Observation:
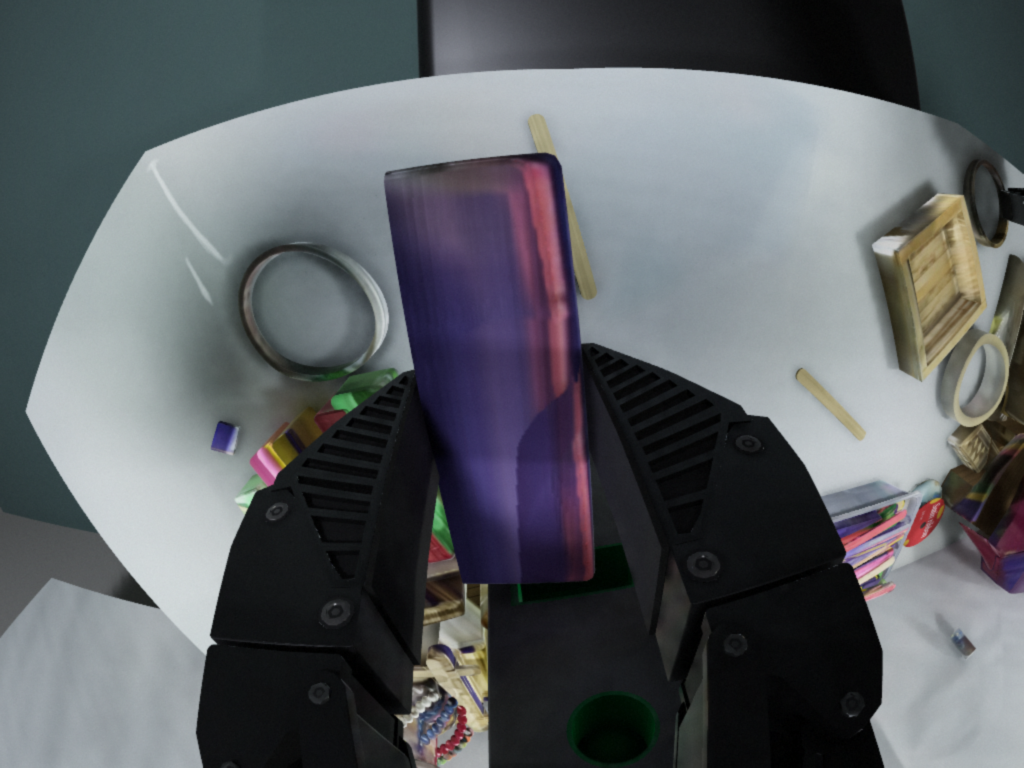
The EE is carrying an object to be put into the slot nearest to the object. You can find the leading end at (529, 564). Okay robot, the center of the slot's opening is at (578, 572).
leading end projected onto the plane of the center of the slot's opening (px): (532, 583)
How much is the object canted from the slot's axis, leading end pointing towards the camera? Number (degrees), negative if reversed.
-6
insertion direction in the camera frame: [0.13, 0.93, 0.34]
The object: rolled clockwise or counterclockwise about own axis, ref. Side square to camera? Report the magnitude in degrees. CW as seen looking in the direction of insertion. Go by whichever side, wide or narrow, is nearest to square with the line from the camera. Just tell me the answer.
clockwise, 7°
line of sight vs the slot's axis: 46°
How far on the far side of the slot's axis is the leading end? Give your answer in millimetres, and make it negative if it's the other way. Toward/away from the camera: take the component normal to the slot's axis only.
-3
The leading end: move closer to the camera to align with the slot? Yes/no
no
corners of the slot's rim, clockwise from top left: (515, 560), (630, 542), (645, 581), (518, 602)
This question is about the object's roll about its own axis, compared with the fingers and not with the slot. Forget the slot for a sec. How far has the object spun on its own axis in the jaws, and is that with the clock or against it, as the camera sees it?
6 degrees with the clock
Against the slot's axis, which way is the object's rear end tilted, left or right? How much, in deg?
right, 1°
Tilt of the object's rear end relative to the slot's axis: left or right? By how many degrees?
right, 1°
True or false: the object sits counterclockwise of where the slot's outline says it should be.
False.
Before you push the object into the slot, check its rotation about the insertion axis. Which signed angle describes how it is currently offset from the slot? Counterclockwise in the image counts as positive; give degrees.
-6°
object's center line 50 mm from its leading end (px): (512, 441)
